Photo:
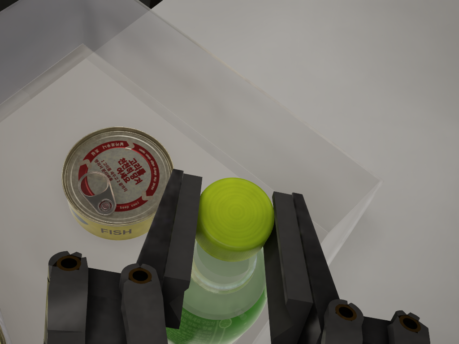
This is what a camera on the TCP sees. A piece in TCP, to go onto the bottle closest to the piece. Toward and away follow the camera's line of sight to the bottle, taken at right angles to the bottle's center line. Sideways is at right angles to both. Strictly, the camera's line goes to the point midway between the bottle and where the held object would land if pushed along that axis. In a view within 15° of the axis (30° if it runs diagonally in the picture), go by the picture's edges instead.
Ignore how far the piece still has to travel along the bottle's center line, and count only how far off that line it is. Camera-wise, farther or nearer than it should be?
Farther
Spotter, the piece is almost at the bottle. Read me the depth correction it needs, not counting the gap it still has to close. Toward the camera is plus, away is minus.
+3 mm
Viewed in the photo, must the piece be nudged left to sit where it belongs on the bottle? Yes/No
No
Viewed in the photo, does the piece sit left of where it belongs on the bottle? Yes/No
Yes
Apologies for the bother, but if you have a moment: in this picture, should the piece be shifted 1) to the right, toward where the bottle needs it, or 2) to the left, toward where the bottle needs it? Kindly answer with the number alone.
1
